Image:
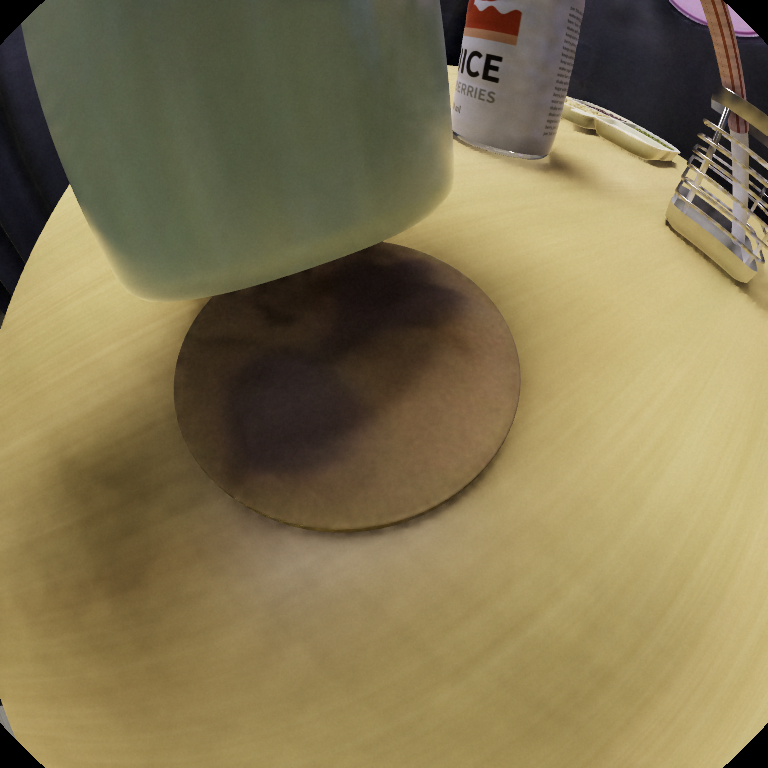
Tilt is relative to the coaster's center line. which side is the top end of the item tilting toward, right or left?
left

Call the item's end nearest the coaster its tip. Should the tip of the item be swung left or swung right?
It should be swung left.

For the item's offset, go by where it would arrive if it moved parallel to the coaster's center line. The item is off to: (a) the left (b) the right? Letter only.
a

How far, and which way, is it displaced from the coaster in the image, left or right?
10.4 mm left

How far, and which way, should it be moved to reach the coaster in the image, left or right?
10.4 mm right

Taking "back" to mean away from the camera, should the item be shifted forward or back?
forward

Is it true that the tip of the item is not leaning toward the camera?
No

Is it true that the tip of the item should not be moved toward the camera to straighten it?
Yes

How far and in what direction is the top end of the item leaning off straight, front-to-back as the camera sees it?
13° away from the camera
